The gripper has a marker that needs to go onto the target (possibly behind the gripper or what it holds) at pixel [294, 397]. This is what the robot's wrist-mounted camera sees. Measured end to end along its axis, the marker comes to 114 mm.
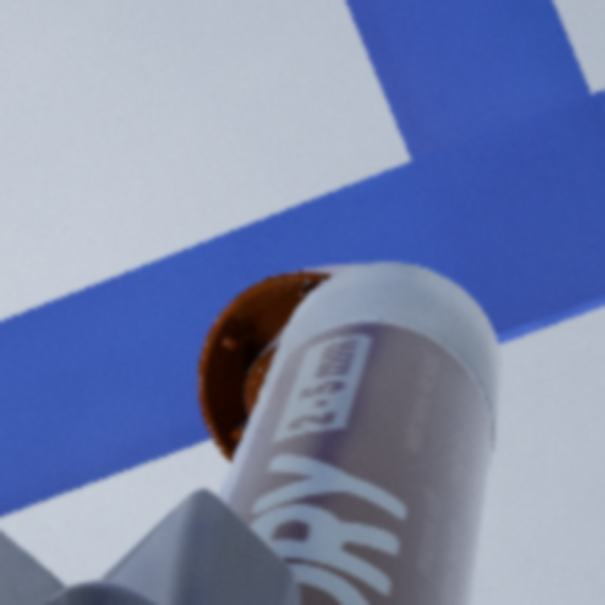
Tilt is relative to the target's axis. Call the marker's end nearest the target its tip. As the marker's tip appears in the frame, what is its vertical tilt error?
Tip tilted up
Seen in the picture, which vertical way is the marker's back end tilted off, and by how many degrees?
Down, 7.3°
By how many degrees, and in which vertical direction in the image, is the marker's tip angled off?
7.3° up
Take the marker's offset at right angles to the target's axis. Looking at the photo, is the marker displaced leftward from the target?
No
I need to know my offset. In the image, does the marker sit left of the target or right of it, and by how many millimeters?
Right of it, 8.3 mm
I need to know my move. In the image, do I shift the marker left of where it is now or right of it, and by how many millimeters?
Left of it, 8.3 mm
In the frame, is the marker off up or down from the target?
up
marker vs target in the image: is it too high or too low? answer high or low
high
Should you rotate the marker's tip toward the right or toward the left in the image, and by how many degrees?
Toward the right, 5.9°
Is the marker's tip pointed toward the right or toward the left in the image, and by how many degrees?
Toward the left, 5.9°
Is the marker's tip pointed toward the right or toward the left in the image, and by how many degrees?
Toward the left, 5.9°
